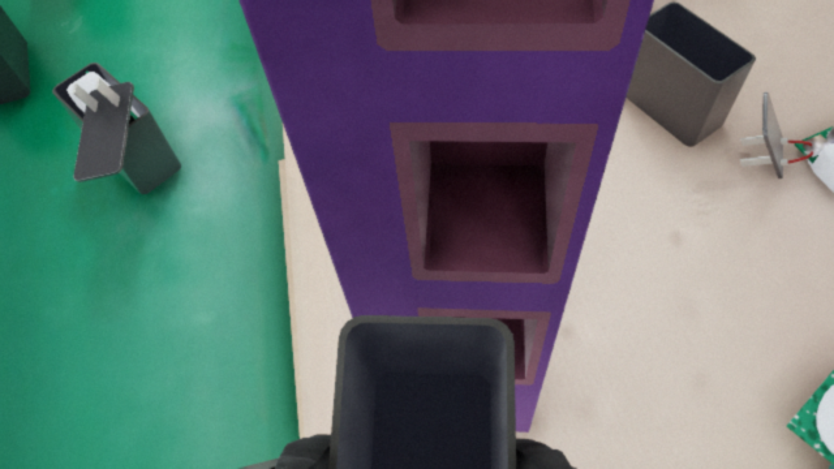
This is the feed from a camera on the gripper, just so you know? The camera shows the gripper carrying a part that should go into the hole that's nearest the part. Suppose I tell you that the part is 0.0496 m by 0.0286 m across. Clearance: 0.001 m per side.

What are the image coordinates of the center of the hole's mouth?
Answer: x=488, y=216

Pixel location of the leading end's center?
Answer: x=430, y=347

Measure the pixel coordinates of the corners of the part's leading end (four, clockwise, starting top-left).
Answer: x=345, y=314, x=508, y=317, x=491, y=371, x=376, y=368

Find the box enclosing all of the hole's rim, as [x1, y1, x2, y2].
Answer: [408, 140, 576, 273]

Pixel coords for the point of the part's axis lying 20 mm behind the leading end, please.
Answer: x=427, y=453

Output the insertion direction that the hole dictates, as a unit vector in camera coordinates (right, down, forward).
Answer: [0.06, -0.86, 0.51]

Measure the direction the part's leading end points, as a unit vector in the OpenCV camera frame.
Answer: [0.03, -0.93, 0.36]

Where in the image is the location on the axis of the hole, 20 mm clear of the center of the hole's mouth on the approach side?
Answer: x=487, y=300

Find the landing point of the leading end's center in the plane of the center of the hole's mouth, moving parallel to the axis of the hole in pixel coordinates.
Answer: x=438, y=219

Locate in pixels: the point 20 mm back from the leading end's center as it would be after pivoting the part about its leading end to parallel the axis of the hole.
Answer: x=424, y=450

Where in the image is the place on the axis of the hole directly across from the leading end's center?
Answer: x=486, y=346

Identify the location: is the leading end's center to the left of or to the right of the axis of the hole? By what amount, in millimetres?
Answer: Left, 10.9 mm

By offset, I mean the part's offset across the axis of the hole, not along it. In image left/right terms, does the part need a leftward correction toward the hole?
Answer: No

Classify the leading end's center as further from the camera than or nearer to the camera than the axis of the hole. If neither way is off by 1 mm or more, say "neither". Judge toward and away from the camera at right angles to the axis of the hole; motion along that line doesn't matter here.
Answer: Further

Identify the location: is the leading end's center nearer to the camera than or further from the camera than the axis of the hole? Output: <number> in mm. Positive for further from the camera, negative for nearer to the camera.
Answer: 2.0

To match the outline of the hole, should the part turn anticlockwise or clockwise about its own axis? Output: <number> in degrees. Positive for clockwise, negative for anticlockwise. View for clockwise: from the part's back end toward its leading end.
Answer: -1

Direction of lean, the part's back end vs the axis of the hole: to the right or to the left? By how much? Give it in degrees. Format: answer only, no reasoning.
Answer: Right, 1°

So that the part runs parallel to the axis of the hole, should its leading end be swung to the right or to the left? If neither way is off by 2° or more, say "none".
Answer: none

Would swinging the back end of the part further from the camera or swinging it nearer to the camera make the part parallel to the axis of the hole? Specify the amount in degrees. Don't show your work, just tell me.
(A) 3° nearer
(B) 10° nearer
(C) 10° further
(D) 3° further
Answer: B

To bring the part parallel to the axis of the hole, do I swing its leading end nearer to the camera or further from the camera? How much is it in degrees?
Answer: Further, 10°

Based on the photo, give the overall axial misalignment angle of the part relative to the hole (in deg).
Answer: 10°
